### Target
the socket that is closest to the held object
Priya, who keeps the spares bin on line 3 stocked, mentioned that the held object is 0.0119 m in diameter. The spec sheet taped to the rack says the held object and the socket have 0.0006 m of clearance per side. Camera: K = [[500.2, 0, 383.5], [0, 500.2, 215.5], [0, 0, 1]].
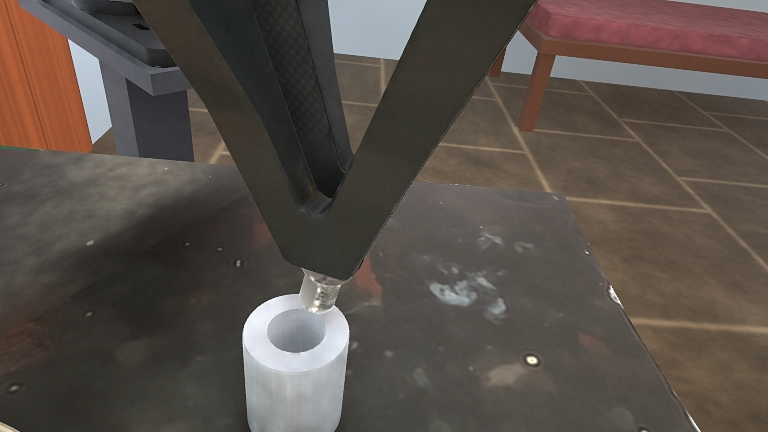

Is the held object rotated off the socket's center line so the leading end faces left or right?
Left
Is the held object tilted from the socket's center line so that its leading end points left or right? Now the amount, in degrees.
10° left
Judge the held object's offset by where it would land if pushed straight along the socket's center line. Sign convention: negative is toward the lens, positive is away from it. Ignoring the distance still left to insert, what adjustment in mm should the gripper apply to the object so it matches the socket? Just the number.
-6
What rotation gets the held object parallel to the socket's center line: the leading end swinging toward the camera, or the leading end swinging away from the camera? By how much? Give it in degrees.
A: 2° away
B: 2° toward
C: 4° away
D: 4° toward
D
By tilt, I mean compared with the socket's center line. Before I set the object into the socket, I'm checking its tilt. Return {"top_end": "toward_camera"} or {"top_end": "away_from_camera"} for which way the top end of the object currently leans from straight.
{"top_end": "toward_camera"}
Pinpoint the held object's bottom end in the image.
(316, 300)
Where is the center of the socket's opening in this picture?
(296, 329)
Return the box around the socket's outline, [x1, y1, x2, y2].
[266, 308, 326, 352]
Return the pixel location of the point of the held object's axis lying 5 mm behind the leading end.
(321, 285)
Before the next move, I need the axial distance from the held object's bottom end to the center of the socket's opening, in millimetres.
3
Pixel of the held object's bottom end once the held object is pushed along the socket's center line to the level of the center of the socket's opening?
(315, 310)
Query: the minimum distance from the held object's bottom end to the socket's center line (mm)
7
